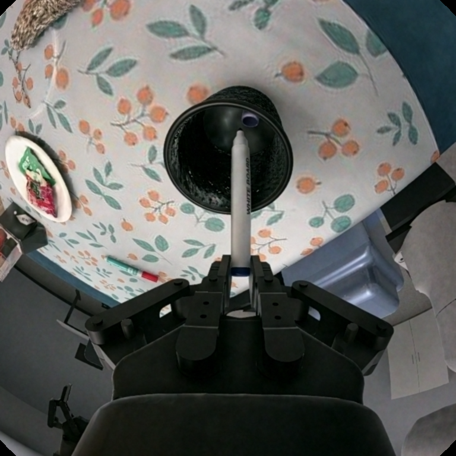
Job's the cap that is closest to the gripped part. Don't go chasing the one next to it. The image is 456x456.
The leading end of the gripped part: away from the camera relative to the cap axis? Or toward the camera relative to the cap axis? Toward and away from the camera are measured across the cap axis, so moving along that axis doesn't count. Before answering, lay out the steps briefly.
Leading end at (240, 128), cap at (249, 121)
Gap along the axis ≈ 3.1 mm
Pushed straight in, it lands at (240, 125)
Its miss has a component of 5.5 px away from the camera
Scale that way ≈ 0.67 px/mm
Offset = 5.5 / 0.67 = 8.2 mm
Answer: away

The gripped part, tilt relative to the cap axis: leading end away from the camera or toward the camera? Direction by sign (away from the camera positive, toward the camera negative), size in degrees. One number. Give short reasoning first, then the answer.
If it were straight, the gripped part would be seen about 51° from end-on
It's seen about 46° from end-on
Its rear end leans 51 - 46 = 5° toward the camera, so its leading end points away from the camera
Answer: +5

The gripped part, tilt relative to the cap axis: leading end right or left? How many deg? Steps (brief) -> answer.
Leading end at (240, 128)
50 mm back along its center line: (240, 172)
If it were straight, that would be at (232, 174)
The difference has a component of 7.7 px right
At about 1.22 px/mm, that's 7.7 / 1.22 = 6.3 mm
Its rear end leans asin(6.3 / 50) = 7° that way, so its leading end points left
Answer: left, 7°

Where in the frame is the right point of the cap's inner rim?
(257, 122)

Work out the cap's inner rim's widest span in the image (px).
15 px

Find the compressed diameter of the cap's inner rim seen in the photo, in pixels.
9 px

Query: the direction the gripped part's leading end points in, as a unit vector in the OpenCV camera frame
[0.02, -0.95, 0.30]

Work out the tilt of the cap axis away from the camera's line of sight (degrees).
49°

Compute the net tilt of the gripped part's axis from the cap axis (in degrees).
9°
